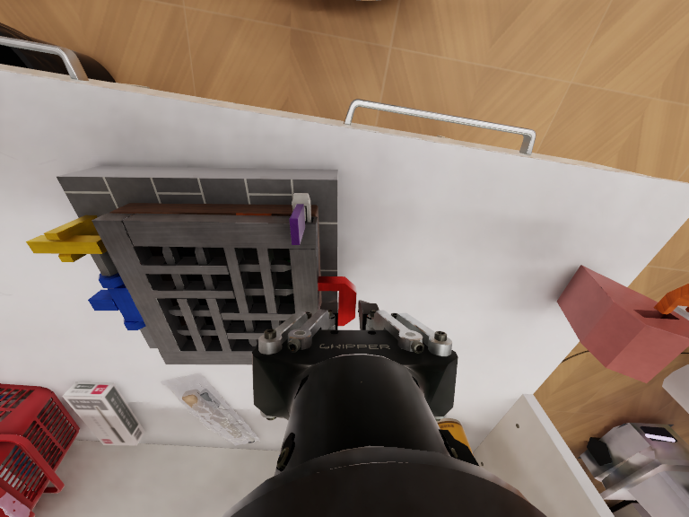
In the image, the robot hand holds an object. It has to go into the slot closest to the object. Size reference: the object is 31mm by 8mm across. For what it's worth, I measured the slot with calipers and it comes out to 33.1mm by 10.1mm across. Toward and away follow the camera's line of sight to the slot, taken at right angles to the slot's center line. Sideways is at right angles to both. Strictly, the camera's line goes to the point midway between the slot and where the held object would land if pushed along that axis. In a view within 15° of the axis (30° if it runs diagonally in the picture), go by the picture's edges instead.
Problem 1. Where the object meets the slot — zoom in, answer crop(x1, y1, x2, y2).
crop(589, 270, 689, 370)
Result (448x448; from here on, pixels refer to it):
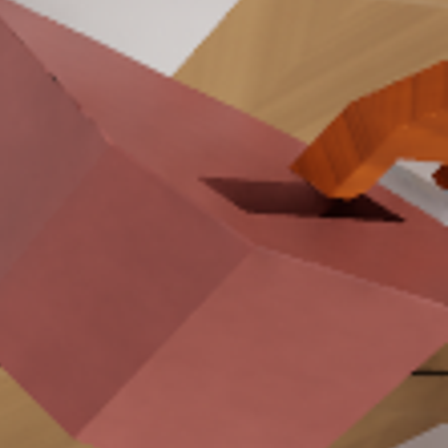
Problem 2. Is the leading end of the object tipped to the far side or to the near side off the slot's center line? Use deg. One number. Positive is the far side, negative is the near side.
0
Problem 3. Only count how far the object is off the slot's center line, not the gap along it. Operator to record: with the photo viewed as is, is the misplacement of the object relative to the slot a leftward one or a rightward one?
Rightward
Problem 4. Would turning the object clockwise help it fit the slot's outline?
No.
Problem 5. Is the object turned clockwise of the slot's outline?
Yes.
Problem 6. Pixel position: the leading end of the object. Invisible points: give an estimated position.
(391, 191)
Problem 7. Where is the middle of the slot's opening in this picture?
(300, 199)
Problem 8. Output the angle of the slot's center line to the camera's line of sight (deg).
68
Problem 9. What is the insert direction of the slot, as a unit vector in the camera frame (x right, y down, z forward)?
[-0.09, 0.86, 0.51]
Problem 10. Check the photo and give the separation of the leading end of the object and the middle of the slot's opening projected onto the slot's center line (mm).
8
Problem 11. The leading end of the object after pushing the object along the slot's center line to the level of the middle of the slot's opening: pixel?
(361, 221)
